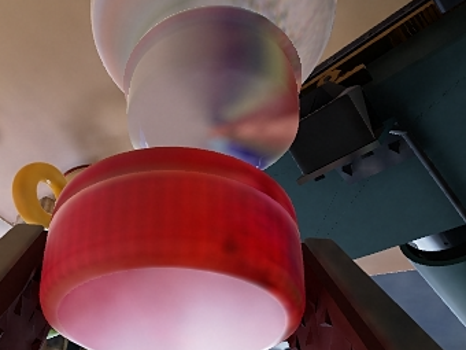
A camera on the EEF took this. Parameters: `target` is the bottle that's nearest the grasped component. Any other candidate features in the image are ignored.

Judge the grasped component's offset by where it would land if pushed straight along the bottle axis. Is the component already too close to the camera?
Yes
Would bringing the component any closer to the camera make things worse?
Yes
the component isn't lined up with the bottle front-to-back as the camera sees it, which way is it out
forward, toward the camera
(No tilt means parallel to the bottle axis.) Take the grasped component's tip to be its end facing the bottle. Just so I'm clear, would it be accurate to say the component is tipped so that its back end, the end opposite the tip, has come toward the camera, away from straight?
Yes
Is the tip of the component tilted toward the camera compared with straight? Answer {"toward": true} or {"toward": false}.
{"toward": false}
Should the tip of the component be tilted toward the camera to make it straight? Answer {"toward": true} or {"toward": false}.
{"toward": true}
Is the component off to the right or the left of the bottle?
It's off to the left.
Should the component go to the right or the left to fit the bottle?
It should go to the right.
